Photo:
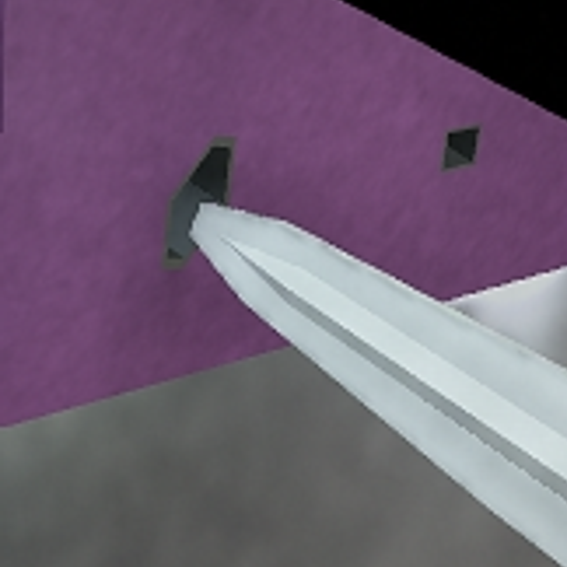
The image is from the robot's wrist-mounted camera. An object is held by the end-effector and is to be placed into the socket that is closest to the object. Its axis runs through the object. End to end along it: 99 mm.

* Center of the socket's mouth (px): [198, 202]
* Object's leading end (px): [201, 219]
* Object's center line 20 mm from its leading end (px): [461, 394]
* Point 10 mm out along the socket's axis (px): [311, 281]
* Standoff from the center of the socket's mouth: 5.4 mm
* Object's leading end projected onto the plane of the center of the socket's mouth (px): [139, 175]
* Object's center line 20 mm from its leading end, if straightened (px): [446, 390]
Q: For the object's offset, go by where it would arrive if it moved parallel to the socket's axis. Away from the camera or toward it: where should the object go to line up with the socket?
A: Away from it
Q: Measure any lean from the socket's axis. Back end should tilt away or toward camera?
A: toward
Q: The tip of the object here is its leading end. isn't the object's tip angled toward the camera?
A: yes
